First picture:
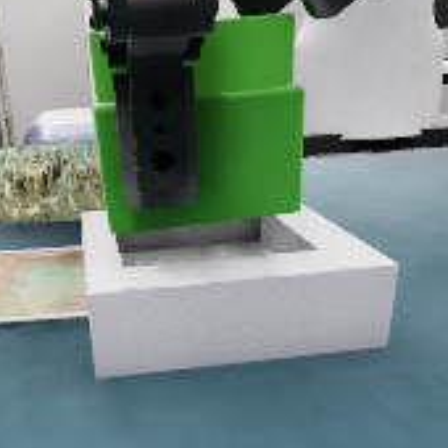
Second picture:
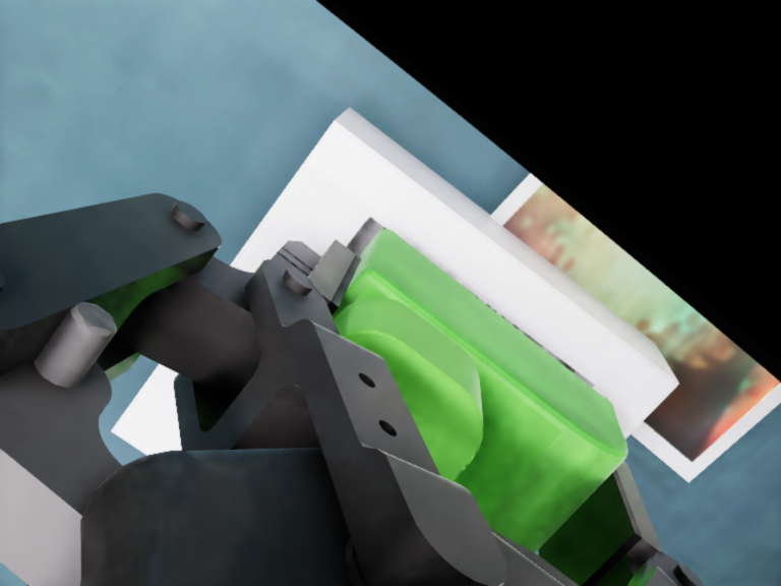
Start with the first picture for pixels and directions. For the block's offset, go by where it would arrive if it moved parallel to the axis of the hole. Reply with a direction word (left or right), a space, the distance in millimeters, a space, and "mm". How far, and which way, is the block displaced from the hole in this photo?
left 4 mm

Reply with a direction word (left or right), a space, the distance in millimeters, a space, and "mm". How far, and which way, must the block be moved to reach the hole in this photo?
right 4 mm

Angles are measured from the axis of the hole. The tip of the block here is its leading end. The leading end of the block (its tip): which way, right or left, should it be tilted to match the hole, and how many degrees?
Left, 2°

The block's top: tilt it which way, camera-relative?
Away from the camera.
